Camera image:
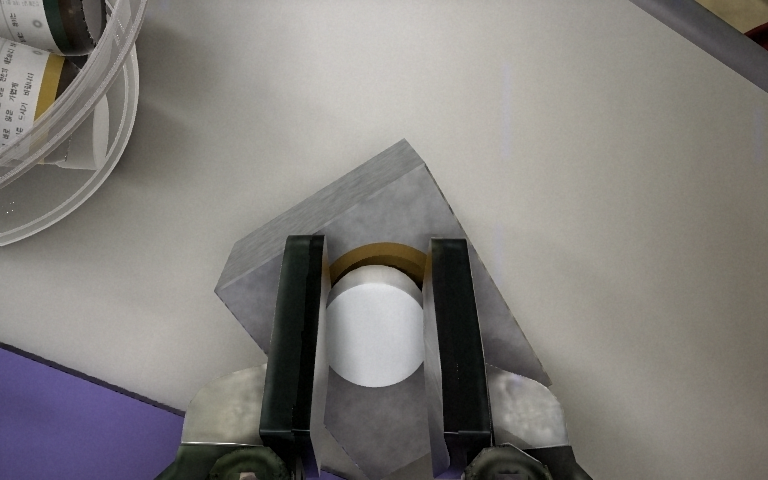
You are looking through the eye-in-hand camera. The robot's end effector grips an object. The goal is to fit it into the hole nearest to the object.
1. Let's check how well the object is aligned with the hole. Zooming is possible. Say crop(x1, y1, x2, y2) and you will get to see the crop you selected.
crop(290, 200, 500, 410)
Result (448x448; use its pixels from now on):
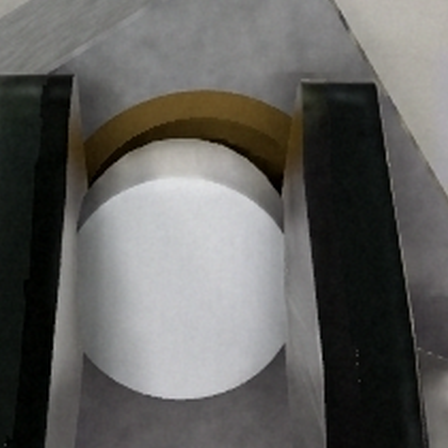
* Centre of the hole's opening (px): (198,229)
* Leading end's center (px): (183,237)
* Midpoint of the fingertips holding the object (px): (182,138)
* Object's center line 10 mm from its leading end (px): (181,276)
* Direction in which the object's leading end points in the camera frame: [0.01, -0.22, 0.97]
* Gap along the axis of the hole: 2.5 mm
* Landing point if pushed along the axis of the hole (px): (181,226)
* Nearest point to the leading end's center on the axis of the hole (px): (200,241)

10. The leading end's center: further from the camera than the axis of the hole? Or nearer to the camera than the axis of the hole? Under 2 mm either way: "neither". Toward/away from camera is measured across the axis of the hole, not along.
neither

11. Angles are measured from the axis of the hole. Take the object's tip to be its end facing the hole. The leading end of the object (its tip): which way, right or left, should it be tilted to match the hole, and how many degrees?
Left, 4.9°

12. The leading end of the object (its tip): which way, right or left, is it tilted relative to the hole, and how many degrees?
Right, 4.9°

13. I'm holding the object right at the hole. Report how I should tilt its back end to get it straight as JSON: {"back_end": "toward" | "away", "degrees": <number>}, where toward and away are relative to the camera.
{"back_end": "away", "degrees": 8.3}
